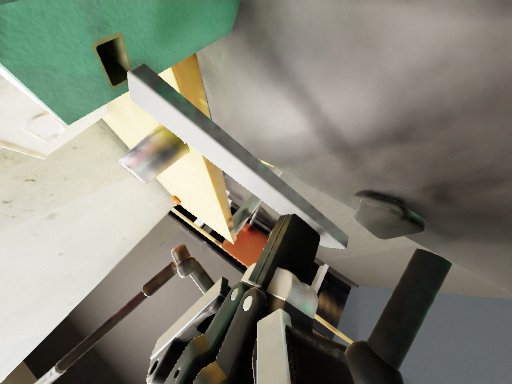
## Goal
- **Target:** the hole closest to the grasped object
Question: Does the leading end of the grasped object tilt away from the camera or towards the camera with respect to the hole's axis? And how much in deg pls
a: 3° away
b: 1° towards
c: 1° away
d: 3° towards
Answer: d
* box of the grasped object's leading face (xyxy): [122, 59, 142, 100]
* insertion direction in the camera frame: [-0.71, -0.67, -0.23]
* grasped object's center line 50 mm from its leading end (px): [236, 163]

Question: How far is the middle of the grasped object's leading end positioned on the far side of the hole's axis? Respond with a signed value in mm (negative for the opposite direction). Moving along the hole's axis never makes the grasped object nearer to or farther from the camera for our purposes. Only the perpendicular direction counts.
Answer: 1.6

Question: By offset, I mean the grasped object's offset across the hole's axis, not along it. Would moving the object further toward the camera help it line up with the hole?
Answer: Yes
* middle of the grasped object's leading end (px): [134, 81]
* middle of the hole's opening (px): [116, 63]

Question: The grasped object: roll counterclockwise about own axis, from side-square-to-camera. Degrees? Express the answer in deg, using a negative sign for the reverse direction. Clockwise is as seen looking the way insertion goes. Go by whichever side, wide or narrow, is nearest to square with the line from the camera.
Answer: -32
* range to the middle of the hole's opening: 9.3 cm
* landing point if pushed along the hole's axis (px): [118, 66]
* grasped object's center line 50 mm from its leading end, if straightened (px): [230, 171]

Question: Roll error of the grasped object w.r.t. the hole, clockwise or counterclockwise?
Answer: clockwise

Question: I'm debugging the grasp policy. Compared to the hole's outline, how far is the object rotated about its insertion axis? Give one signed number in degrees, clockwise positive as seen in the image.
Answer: 6°
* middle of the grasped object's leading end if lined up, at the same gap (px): [132, 78]
